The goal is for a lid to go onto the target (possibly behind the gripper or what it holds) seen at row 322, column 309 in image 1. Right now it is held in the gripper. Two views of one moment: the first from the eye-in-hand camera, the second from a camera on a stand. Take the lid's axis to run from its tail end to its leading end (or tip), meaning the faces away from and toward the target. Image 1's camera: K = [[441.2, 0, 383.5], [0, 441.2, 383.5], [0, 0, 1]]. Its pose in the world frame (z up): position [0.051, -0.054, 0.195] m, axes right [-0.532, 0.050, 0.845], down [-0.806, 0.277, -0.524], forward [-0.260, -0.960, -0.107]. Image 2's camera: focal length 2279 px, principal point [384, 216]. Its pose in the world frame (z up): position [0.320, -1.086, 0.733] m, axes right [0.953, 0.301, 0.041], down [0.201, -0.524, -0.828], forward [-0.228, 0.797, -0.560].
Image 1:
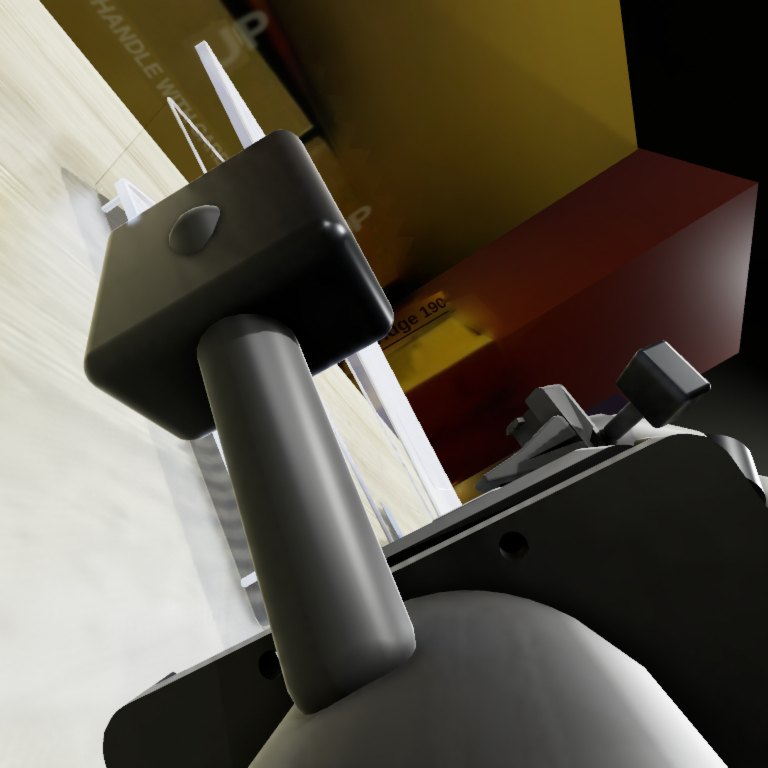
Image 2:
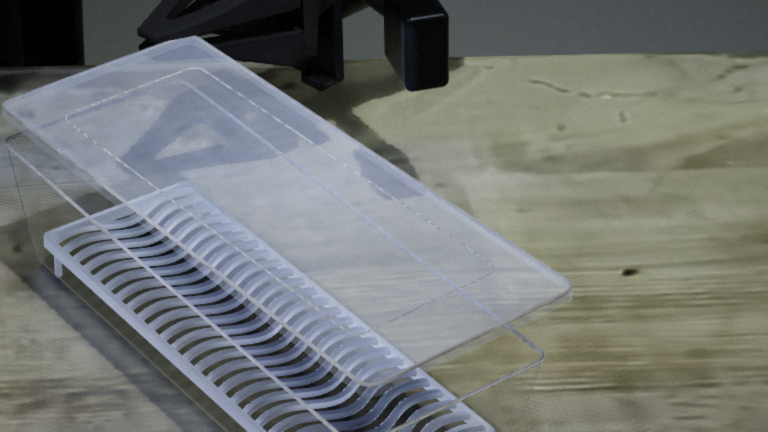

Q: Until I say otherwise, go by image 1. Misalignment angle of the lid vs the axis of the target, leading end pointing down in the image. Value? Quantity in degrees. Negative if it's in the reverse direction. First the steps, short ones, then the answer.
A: Leading end at [335, 300]
10 mm back along its center line: [351, 291]
If it were straight, that would be at [350, 290]
The difference has a component of 1.1 px down in the image
At about 1.93 px/mm, that's 1.1 / 1.93 = 0.6 mm
Its tail end leans asin(0.6 / 10) = 3° that way, so its leading end points up in the image
So: -3
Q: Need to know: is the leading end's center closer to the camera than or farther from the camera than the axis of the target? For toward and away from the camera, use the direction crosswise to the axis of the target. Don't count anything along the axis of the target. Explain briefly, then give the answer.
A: Image 1: leading end at [335, 300], target at [309, 322]
Image 2: leading end at [269, 200], target at [258, 241]
Let g be the gap along the axis, d the offset away from image 1's camera, and s the offset downward in image 1
s ≈ -2.2 mm
In image 1 it looks 17.8 mm out along the axis: 0.98 g + 0.17 d = 17.8
In image 2 it looks 18.5 mm out along the axis: 0.82 g - 0.53 d + 0.22 s = 18.5
Solving: g = 19.2 mm, d = -6.1 mm
So: closer
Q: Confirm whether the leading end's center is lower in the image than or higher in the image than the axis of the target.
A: higher
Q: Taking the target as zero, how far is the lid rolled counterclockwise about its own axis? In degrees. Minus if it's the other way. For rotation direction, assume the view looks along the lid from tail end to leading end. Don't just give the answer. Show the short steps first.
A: Across its leading end, its midline runs from [247, 125] to [465, 560]
Matched to the target, that would run from [248, 126] to [464, 560]
So it's rolled about 0°
So: 0
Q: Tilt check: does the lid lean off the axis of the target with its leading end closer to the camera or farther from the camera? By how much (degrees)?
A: 0°
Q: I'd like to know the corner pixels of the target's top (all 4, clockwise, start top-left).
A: [164, 90], [263, 206], [450, 548], [414, 585]
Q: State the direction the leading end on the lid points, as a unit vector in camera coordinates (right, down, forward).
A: [-0.87, 0.48, 0.09]
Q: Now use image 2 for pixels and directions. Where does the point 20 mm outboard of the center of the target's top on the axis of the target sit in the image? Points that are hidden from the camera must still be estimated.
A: [259, 204]
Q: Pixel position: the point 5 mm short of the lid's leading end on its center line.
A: [268, 190]
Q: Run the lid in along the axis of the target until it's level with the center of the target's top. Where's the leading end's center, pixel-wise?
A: [268, 235]
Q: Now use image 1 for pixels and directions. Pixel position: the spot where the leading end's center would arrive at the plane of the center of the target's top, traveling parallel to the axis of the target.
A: [305, 320]
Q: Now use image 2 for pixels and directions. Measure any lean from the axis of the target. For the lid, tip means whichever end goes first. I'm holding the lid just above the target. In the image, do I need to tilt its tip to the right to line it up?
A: No
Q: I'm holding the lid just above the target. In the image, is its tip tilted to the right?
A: Yes
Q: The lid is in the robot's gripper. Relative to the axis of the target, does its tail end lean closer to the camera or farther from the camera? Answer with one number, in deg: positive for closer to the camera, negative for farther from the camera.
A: -1
